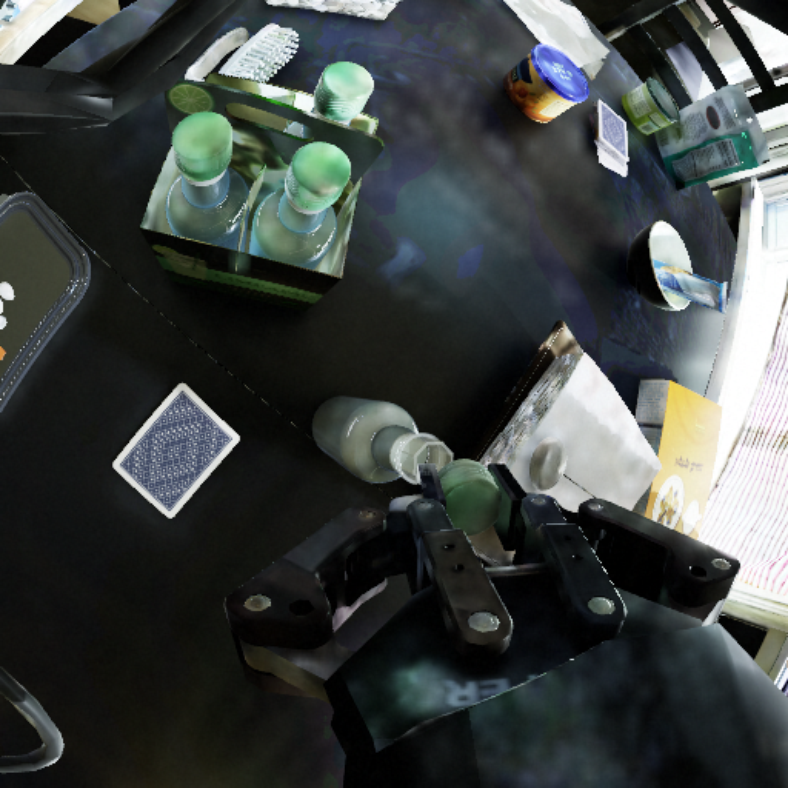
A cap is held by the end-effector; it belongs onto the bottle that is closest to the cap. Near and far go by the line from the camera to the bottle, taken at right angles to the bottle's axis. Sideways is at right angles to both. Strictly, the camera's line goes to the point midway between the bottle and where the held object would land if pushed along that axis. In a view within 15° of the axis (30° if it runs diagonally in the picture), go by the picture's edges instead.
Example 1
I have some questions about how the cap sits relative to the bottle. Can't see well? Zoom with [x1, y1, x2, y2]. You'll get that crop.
[390, 370, 550, 530]
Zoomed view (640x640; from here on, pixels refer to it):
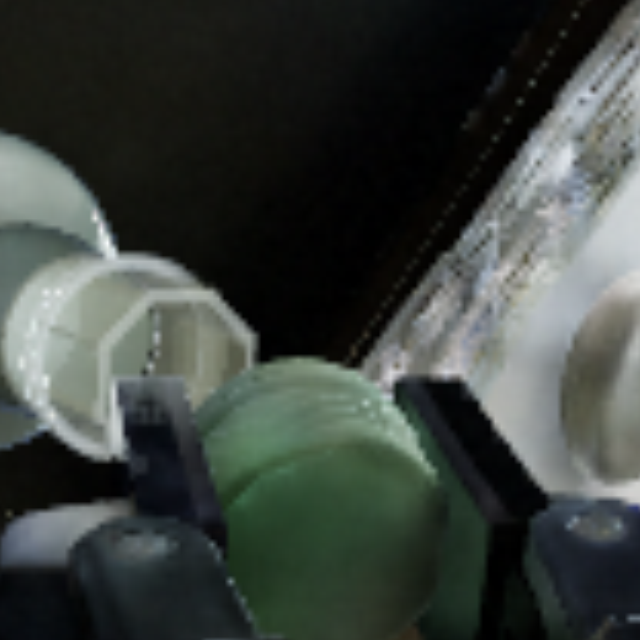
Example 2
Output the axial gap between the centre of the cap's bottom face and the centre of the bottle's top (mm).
12.4
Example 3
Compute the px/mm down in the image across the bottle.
9.2
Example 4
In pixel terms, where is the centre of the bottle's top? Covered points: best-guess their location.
[176, 377]
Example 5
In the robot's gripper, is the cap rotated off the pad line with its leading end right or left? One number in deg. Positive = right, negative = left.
-1
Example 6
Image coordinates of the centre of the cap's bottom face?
[289, 468]
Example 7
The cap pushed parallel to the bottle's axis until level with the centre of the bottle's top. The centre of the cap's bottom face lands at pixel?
[231, 443]
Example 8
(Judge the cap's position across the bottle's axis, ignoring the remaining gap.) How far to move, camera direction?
9.7 mm toward the camera.
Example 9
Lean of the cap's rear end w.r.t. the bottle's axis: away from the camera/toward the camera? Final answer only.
toward
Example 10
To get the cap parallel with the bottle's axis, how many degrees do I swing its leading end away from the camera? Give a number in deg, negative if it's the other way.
-14
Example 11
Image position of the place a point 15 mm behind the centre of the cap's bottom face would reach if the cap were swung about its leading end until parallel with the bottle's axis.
[370, 503]
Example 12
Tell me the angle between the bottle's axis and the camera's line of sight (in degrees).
30
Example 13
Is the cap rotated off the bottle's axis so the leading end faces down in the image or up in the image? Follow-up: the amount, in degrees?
19 deg up
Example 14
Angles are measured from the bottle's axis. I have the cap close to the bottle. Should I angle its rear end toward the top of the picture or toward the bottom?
Top
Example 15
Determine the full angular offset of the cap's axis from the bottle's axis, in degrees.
23
